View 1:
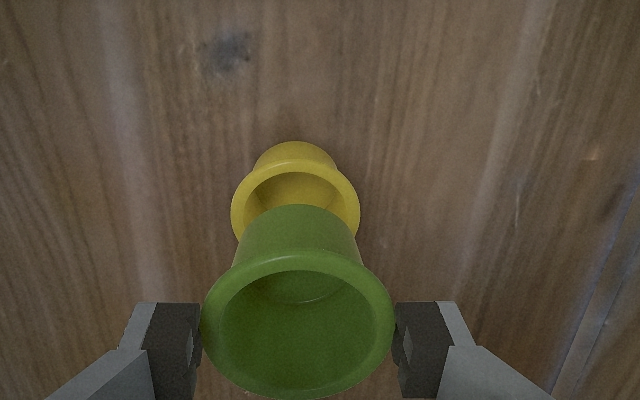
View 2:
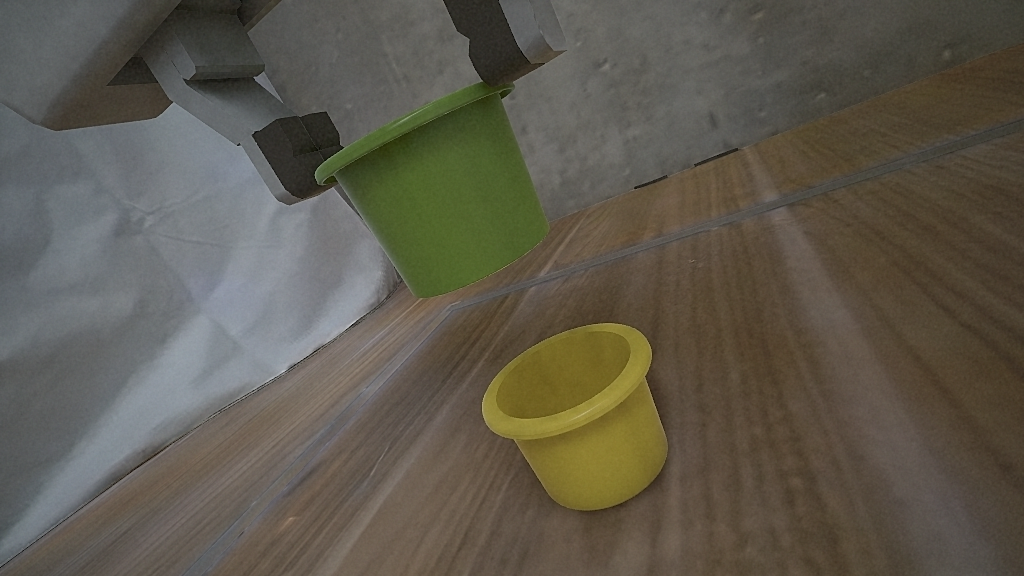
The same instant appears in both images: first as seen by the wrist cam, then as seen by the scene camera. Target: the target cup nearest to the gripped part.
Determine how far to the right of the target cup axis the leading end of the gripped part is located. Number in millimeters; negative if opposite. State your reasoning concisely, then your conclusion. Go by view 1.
Leading end at (297, 255), target cup at (295, 219)
Gap along the axis ≈ 43.6 mm
Pushed straight in, it lands at (296, 192)
Its miss has a component of 1.2 px to the right
Scale that way ≈ 2.41 px/mm
Offset = 1.2 / 2.41 = 0.5 mm
Answer: 0.5
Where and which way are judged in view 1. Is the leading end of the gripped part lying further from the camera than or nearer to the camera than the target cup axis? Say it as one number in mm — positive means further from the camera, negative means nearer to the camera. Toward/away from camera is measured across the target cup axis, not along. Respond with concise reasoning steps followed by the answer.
View 1: leading end at (297, 255), target cup at (295, 219)
View 2: leading end at (481, 259), target cup at (560, 369)
Let g be the gap along the axis, d the offset away from view 1's camera, and s the offset to the right in view 1
s ≈ 0.5 mm
In view 1 it looks 11.8 mm out along the axis: 0.53 g + 0.85 d = 11.8
In view 2 it looks 33.8 mm out along the axis: 0.89 g + 0.4 d + 0.19 s = 33.8
Solving: g = 43.9 mm, d = -13.5 mm
Answer: -13.5
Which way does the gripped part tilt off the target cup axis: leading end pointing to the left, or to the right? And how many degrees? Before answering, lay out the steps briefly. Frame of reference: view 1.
Leading end at (297, 255)
30 mm back along its center line: (298, 318)
If it were straight, that would be at (298, 321)
The difference has a component of 0.4 px to the left
At about 3.69 px/mm, that's 0.4 / 3.69 = 0.1 mm
Its back end leans asin(0.1 / 30) = 0° that way
Answer: 0°
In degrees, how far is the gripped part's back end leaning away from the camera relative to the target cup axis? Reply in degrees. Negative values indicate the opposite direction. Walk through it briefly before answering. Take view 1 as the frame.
If it were straight, the gripped part would be seen about 36° from end-on
It's seen about 35° from end-on
Its back end leans 36 - 35 = 1° nearer to the camera, so its leading end points further from the camera
Answer: -1
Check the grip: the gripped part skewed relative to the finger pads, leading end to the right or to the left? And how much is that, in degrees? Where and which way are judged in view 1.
1° right
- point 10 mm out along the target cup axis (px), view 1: (296, 232)
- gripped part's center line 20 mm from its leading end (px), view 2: (445, 189)
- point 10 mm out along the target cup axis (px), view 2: (547, 342)
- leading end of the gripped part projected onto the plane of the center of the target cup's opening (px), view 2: (549, 395)
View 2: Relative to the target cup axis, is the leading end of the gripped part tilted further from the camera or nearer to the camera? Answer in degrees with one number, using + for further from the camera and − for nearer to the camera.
1
